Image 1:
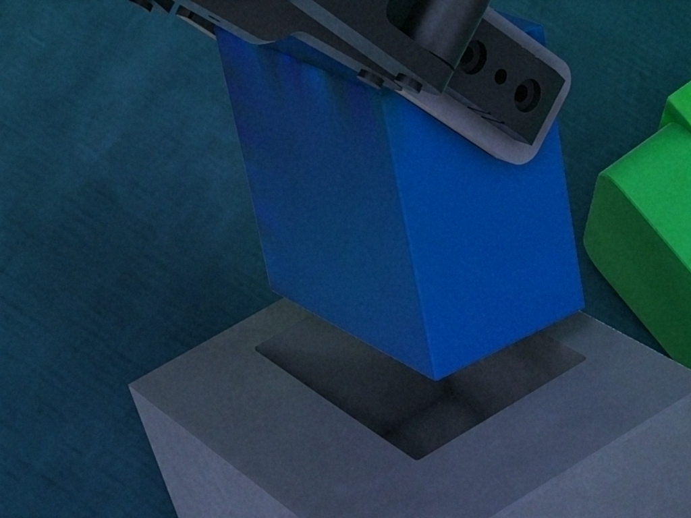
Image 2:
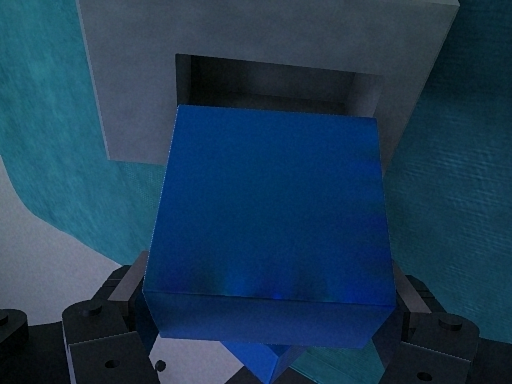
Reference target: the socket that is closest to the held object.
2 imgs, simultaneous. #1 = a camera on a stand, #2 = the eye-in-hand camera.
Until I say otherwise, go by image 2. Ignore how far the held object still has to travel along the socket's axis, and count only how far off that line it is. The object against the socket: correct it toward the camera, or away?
toward the camera

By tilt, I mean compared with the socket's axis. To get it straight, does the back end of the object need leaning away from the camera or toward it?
Toward the camera

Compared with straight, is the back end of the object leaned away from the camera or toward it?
Away from the camera

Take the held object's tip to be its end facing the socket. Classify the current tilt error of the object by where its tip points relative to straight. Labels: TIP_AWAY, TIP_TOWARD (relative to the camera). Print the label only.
TIP_TOWARD

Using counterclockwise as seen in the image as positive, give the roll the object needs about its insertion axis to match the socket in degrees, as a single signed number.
-2

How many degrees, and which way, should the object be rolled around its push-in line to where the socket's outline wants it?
2° clockwise.
